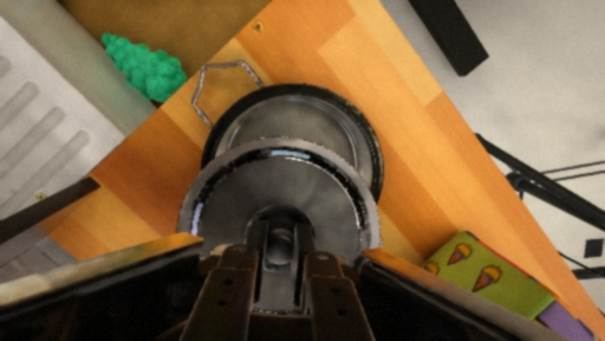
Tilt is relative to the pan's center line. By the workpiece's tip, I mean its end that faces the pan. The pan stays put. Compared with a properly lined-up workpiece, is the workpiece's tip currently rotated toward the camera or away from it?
The tip is rotated 6.8° away from the camera.
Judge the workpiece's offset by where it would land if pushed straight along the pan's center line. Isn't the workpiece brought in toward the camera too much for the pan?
No
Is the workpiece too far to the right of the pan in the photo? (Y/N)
N
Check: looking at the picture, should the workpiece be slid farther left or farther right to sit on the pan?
Farther right
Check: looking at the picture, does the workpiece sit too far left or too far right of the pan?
Too far left
